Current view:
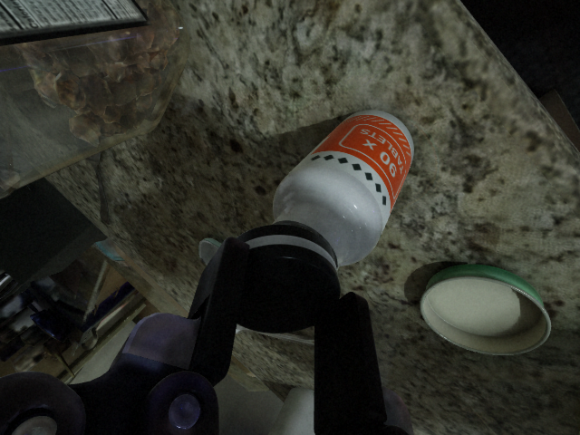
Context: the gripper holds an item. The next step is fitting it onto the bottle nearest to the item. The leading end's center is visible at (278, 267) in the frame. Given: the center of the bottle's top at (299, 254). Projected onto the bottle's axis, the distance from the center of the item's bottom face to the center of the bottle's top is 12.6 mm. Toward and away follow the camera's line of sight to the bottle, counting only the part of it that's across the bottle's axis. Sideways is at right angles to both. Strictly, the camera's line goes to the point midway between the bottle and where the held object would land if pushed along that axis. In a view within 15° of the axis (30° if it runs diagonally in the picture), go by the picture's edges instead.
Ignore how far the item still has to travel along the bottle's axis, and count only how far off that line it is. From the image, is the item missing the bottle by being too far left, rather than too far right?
Yes
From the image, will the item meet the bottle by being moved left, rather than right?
No
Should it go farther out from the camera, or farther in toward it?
Farther out from the camera, 2.2 mm.
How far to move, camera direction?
2.2 mm away from the camera.
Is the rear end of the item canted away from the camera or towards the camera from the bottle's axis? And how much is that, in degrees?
towards, 15°
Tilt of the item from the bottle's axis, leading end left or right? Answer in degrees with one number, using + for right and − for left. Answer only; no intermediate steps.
-26
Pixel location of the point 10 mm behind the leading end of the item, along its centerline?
(278, 289)
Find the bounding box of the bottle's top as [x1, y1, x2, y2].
[264, 220, 337, 284]
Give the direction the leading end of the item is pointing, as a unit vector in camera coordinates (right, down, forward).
[-0.04, -0.60, 0.80]
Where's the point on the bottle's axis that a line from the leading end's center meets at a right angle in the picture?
(283, 276)
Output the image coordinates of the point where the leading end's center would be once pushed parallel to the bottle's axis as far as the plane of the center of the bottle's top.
(294, 245)
